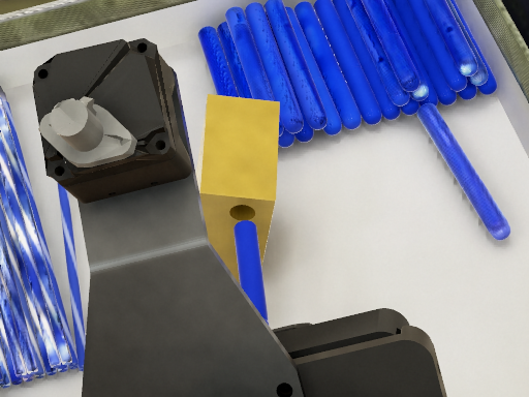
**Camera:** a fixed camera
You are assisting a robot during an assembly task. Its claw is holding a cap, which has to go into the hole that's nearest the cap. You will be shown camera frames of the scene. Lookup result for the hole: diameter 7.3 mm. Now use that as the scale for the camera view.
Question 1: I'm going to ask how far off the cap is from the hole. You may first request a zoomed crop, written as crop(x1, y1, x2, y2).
crop(170, 190, 320, 340)
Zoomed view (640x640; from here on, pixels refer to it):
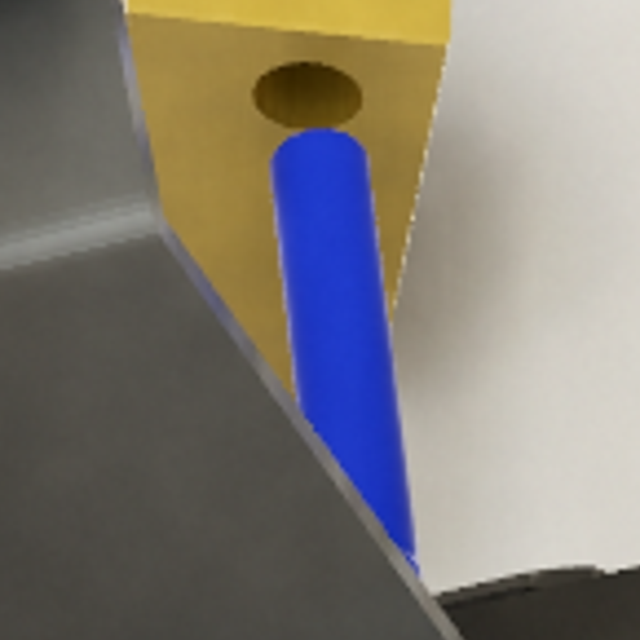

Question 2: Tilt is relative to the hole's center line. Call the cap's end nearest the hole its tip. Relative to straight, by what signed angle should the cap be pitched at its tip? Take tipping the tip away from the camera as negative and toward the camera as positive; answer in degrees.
+2°

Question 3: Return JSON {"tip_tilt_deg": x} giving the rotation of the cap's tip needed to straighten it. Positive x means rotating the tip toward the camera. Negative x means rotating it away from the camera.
{"tip_tilt_deg": 2}

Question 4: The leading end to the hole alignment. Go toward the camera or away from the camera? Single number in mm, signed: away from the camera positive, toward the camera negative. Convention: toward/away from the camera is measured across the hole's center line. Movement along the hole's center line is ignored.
1.3

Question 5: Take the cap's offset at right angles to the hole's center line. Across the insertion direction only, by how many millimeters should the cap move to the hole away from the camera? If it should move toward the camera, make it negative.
+1.3 mm

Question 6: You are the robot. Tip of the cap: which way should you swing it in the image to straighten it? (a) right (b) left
a

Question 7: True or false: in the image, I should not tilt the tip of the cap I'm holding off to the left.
True

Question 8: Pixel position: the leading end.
(318, 158)

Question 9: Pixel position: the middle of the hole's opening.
(307, 96)

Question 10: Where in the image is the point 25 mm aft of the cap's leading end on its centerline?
(354, 458)

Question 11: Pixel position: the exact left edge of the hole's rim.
(252, 93)

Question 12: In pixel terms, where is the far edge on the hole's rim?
(305, 130)

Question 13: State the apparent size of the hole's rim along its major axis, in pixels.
111 px

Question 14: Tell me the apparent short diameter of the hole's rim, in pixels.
68 px

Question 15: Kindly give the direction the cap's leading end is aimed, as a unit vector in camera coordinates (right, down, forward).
[-0.10, -0.76, 0.64]

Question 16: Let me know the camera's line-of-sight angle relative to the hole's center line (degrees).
52°

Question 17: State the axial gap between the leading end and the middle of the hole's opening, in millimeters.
6.2 mm

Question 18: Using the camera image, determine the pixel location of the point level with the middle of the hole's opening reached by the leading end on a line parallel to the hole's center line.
(322, 84)

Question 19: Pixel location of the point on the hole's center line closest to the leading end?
(303, 169)
